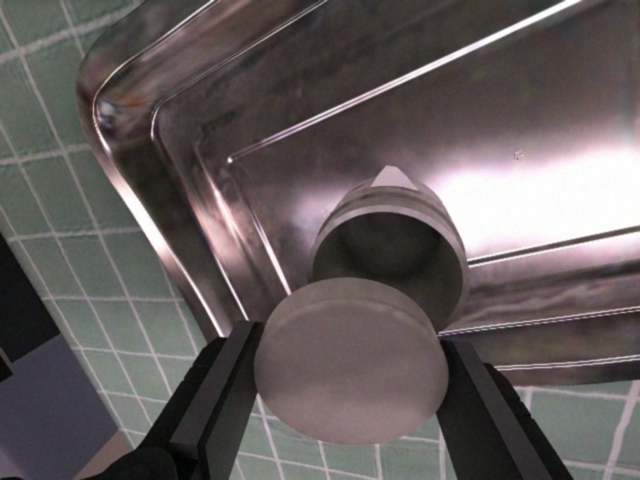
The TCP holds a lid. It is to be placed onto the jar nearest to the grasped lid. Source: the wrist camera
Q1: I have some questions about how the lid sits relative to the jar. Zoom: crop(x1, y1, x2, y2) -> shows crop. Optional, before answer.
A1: crop(200, 90, 590, 480)
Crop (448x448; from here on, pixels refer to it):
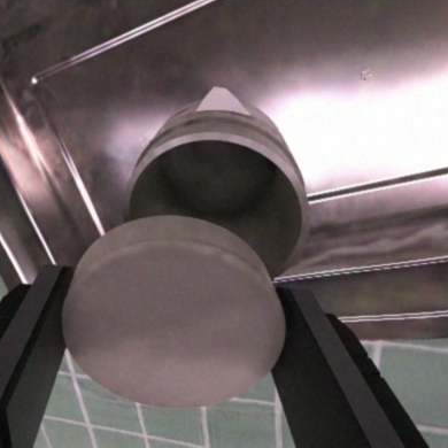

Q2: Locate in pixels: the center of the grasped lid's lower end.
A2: x=169, y=301

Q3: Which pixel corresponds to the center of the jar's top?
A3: x=209, y=220

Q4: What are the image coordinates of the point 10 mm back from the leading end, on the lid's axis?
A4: x=170, y=331

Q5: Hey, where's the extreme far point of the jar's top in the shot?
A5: x=195, y=290

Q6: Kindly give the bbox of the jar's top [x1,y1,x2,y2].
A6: [123, 133, 310, 294]

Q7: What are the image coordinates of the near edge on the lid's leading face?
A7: x=183, y=215

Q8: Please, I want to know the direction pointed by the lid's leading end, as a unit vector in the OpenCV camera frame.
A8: [0.08, -0.37, 0.92]

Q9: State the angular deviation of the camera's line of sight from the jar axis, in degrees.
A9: 30 deg

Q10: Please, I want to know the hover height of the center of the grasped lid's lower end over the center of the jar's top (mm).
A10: 6 mm

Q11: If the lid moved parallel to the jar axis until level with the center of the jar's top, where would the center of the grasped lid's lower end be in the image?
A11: x=172, y=286

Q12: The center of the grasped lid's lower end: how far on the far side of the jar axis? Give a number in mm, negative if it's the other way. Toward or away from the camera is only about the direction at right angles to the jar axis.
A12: 24

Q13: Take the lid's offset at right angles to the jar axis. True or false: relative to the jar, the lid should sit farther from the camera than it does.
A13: False

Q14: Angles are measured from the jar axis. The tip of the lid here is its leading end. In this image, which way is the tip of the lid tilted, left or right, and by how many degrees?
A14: Left, 10 degrees

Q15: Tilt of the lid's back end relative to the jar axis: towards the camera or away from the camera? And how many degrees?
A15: Towards, 1 deg

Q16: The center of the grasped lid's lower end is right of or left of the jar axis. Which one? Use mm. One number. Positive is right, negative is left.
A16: -6
